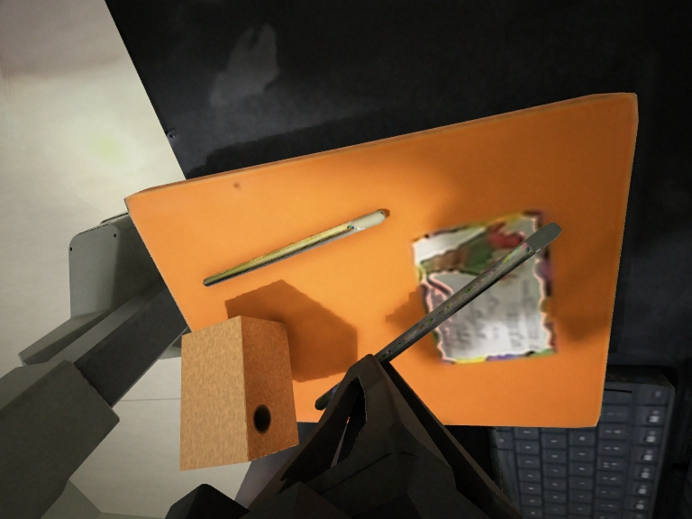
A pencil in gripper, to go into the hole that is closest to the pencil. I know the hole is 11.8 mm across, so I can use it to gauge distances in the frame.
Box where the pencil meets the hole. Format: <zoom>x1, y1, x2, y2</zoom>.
<zoom>250, 340, 370, 460</zoom>
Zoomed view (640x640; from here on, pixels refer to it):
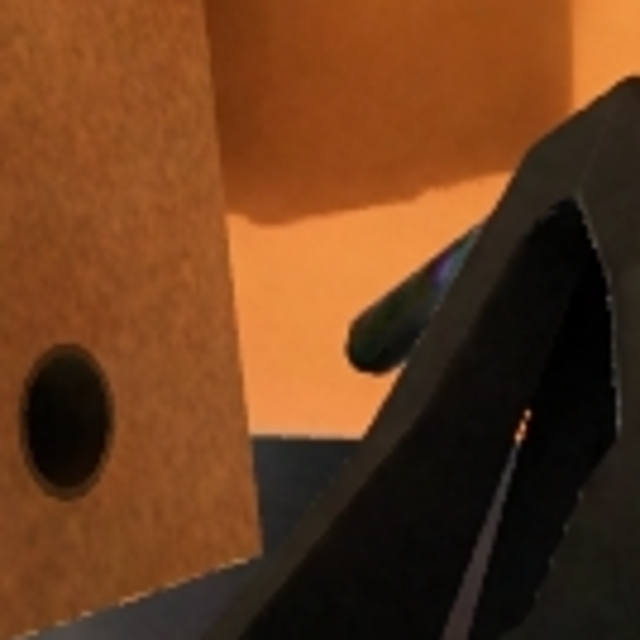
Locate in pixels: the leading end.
(357, 356)
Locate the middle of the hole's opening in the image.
(68, 420)
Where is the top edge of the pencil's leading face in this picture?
(346, 329)
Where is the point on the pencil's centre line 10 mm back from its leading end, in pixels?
(432, 300)
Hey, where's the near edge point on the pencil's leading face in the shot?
(340, 360)
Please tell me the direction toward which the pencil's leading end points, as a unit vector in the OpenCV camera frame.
[-0.72, 0.64, 0.27]
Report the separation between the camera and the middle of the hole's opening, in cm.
19.5 cm
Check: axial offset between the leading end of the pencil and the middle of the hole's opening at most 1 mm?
No
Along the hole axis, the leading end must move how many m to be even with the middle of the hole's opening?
0.0305 m
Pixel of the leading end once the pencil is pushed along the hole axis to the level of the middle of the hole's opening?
(101, 406)
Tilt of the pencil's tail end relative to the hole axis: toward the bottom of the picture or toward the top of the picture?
Up
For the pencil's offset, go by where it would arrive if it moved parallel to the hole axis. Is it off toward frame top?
Yes
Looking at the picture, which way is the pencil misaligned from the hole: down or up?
Up
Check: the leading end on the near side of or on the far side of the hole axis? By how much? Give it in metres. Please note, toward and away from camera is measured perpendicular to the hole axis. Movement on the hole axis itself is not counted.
0.0050 m to the far side
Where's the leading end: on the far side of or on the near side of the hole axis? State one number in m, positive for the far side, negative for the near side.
0.0050
